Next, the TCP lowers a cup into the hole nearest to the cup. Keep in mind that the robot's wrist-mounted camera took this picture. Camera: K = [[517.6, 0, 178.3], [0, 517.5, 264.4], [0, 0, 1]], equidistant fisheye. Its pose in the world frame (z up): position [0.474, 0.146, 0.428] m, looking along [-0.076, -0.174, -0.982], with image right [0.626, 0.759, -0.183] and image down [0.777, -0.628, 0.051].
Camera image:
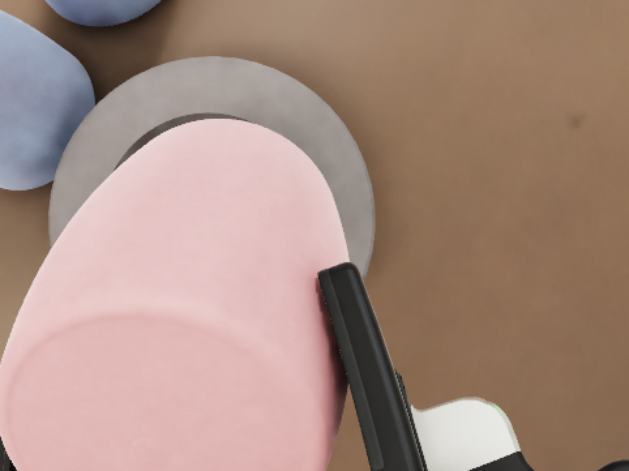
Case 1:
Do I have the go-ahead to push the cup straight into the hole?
No. Swing the cup's back end 18° toward the top of the picture, pivoting on its leading end. Shift the cup 9.0 mm to the left and 7.1 mm toward the top of the picture. Then slide it straight in.
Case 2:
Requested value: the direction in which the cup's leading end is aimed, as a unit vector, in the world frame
[-0.24, 0.20, -0.95]
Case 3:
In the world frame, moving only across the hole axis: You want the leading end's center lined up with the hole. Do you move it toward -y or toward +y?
-y
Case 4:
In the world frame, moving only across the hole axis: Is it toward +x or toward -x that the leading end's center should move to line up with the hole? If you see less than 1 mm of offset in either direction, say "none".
-x
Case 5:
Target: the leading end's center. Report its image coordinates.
(220,237)
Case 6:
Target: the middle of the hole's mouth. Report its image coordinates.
(205,218)
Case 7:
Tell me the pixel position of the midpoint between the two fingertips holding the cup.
(176,334)
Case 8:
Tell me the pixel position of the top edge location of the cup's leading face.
(216,118)
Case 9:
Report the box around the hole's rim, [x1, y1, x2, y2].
[102, 113, 313, 326]
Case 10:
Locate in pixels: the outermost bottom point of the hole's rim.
(204,326)
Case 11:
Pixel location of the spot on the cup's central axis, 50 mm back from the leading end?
(200,301)
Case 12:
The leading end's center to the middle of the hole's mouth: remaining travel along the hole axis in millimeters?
Hard to tell when looking along the axis: about 14 to 35 mm. A look from the side would settle it.
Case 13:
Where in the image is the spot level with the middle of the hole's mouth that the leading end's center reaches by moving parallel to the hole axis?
(228,237)
